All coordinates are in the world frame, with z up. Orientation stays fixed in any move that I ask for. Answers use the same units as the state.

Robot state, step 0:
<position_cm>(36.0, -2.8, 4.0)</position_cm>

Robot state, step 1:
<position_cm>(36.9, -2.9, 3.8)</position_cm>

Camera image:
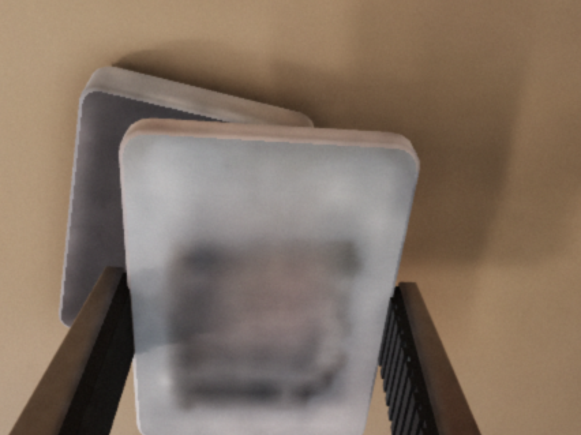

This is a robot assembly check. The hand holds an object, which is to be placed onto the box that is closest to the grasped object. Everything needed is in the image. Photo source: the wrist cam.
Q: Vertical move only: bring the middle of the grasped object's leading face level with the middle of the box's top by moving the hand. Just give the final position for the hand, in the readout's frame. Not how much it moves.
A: (36.9, -2.9, 1.4)
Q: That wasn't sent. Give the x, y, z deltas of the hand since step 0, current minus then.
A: (0.9, -0.1, -0.2)
